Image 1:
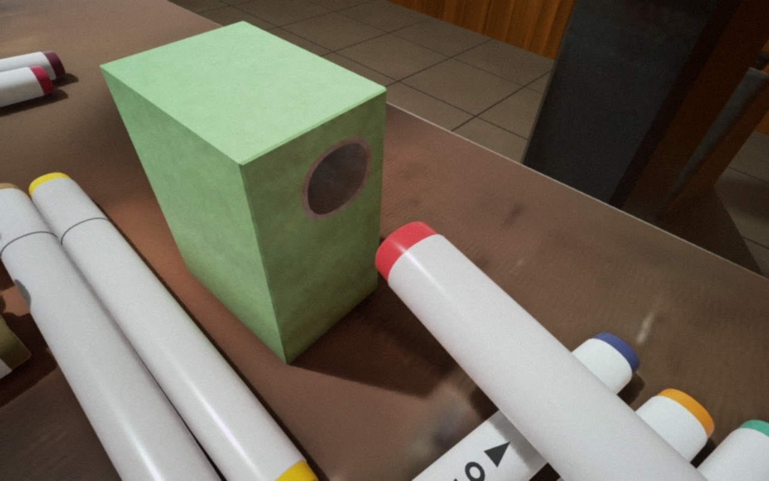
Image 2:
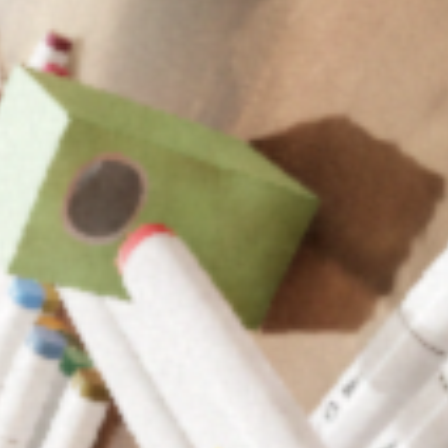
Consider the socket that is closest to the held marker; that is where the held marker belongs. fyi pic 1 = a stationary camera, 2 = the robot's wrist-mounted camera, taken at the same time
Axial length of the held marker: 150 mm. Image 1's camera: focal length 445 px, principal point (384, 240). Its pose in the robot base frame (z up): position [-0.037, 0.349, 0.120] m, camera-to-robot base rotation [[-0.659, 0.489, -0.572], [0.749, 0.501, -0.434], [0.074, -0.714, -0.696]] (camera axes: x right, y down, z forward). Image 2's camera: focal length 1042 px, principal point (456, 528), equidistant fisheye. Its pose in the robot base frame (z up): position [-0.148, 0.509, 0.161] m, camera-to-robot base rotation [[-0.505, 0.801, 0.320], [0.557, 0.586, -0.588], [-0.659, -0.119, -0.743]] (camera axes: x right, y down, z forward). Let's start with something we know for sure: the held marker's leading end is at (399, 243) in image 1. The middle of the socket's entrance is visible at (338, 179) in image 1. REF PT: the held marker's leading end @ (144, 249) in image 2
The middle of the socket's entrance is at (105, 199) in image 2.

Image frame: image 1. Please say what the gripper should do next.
Tilt the held marker's rear end 11 degrees toward the top of the picture, pivoting on its leading end. Move the held marker 4.8 mm toward the top of the picture and 1.3 mm to the near side. Then guide it straight in.

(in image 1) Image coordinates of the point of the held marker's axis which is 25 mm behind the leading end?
(483, 328)

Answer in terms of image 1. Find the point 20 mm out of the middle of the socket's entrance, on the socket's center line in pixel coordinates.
(404, 220)

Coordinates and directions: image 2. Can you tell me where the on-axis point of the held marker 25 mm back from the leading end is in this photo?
(188, 316)

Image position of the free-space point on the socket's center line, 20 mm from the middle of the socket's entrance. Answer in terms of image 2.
(132, 231)

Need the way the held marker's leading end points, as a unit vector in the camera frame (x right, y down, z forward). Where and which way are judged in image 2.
[-0.54, -0.71, 0.45]

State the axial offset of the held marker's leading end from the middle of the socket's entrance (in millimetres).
21.2

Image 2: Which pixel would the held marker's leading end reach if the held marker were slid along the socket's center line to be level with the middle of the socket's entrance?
(115, 214)

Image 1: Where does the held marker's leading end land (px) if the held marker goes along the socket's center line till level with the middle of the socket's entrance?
(330, 198)

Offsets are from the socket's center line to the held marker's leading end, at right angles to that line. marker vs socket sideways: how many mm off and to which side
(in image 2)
1.6 mm, right

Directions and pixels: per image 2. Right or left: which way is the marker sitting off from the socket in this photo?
right

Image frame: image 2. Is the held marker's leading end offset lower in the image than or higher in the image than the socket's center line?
Lower

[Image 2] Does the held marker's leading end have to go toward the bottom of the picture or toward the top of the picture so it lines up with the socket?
Up
